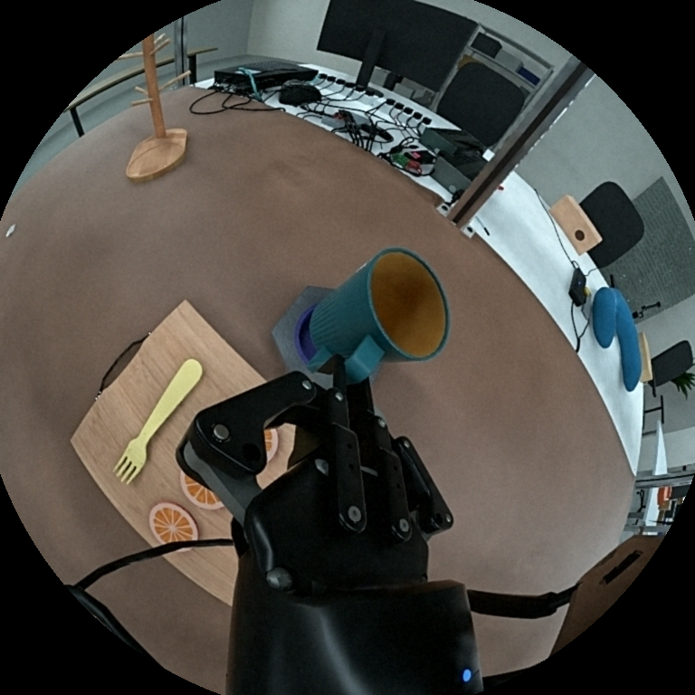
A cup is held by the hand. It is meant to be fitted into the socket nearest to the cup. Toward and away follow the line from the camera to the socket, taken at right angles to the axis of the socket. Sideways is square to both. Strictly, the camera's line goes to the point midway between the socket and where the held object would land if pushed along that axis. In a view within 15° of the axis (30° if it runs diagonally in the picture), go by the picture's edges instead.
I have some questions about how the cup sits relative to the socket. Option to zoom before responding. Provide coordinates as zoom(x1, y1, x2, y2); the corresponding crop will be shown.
zoom(290, 230, 470, 410)
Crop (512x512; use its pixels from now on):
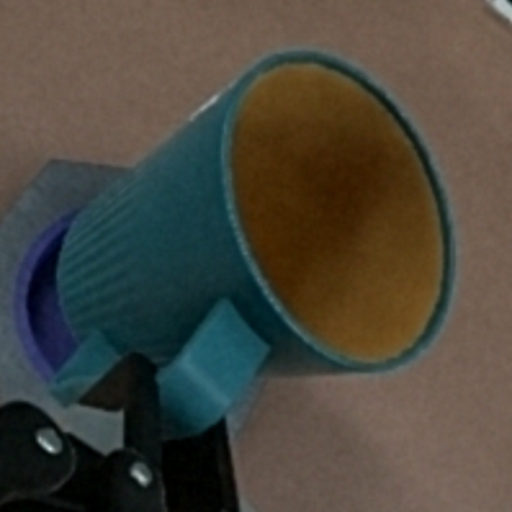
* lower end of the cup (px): [147, 287]
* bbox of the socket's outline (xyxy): [26, 212, 229, 407]
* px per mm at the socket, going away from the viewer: 2.6
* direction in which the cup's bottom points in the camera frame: [-0.53, 0.16, 0.83]
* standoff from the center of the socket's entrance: 0.0139 m
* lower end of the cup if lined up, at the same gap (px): [139, 291]
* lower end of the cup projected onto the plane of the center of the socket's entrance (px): [138, 301]

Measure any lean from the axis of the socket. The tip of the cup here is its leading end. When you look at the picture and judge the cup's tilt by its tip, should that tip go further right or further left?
The tip should go further right.

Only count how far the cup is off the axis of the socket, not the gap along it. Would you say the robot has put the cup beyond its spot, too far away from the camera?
Yes
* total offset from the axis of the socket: 0.0033 m
